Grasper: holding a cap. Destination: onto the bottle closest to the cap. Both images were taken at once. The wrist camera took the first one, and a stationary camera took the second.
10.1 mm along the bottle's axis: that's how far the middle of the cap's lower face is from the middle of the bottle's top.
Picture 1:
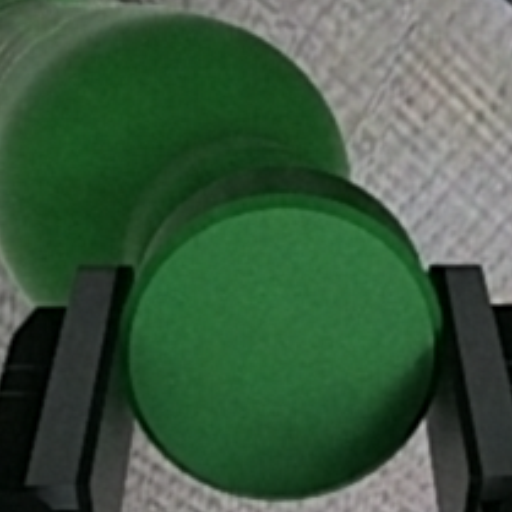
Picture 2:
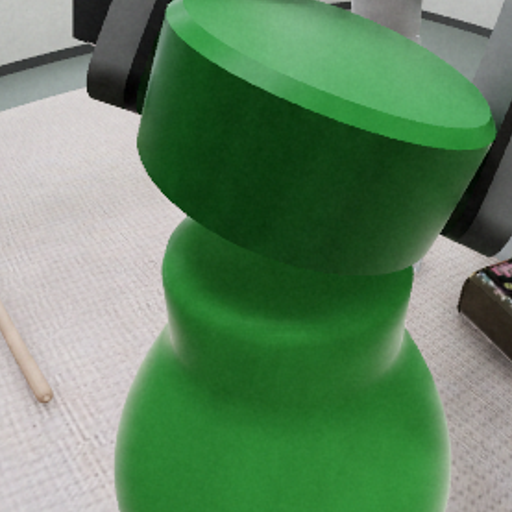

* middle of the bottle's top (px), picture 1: (260, 267)
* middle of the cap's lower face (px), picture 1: (282, 308)
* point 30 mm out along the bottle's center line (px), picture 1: (335, 336)
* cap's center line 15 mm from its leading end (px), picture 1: (283, 348)
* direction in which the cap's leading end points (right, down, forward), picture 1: [-0.09, -0.19, 0.98]
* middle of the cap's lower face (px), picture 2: (293, 166)
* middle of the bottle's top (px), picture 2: (288, 244)
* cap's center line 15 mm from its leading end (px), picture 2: (335, 60)
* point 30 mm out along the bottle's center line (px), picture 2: (291, 15)
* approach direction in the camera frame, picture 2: [0.01, 0.79, 0.61]
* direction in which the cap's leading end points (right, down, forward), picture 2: [-0.29, 0.71, 0.64]
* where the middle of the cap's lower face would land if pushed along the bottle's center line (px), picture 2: (292, 232)
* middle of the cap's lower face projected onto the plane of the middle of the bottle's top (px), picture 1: (260, 287)
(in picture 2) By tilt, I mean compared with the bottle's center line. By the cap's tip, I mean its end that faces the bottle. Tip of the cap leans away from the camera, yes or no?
Yes
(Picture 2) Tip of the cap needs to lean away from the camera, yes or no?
No
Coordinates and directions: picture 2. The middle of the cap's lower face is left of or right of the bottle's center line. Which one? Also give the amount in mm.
right, 0.5 mm
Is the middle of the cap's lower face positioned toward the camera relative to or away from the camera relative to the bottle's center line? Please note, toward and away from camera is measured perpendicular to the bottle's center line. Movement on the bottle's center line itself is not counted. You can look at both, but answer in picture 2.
away
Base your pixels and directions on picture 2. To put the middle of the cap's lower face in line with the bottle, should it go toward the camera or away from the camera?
toward
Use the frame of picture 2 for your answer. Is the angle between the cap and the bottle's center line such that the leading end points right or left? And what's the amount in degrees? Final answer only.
left, 18°
